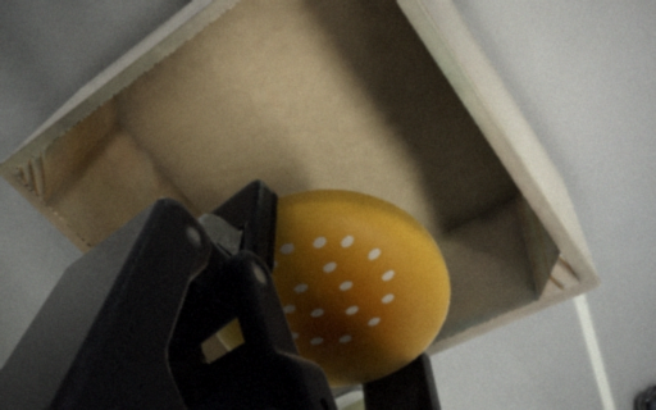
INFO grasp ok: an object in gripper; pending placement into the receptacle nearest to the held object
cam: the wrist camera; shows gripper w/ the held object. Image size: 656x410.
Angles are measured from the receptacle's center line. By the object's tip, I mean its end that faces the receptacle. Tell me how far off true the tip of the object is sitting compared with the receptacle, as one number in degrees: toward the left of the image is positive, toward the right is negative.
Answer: 7°

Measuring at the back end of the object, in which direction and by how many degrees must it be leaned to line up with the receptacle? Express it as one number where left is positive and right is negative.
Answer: +7°

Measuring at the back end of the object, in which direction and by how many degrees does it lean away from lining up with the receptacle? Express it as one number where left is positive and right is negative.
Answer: -7°

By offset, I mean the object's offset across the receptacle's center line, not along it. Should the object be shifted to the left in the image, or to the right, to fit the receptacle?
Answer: It should be shifted to the left.

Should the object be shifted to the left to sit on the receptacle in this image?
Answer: Yes

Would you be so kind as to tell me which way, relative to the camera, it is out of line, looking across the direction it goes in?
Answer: Away from the camera

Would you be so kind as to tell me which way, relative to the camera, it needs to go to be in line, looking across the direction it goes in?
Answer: Toward the camera

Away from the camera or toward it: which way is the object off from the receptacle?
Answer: away
